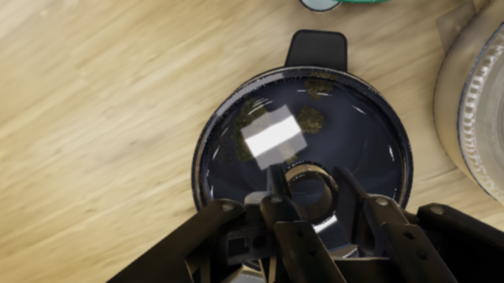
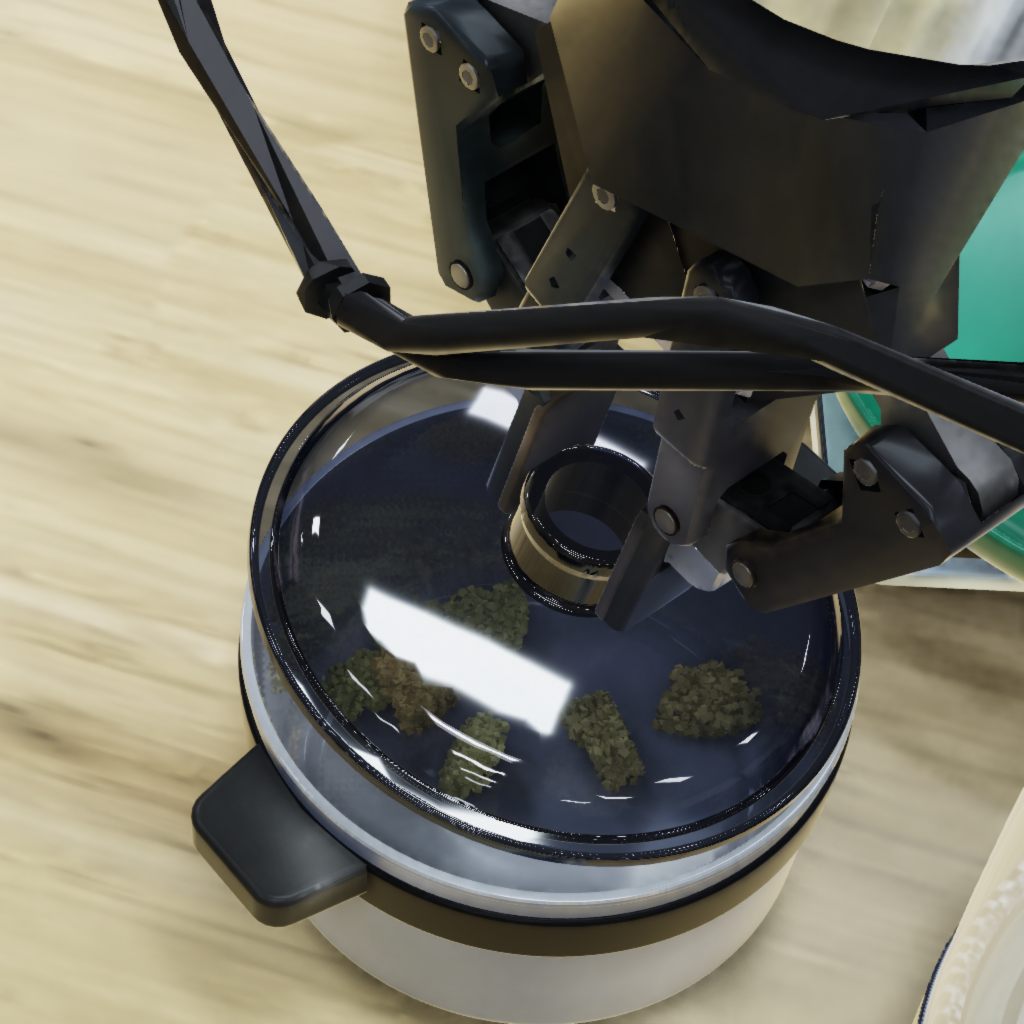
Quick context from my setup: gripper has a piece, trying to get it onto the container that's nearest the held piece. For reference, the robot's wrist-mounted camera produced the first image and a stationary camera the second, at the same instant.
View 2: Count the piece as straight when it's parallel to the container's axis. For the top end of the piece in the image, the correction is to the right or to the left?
left

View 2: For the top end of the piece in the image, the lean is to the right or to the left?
right

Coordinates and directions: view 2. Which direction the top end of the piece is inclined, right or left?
It is inclined to the right.

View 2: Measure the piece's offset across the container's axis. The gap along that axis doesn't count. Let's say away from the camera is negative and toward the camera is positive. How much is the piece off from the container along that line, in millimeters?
-0.8 mm
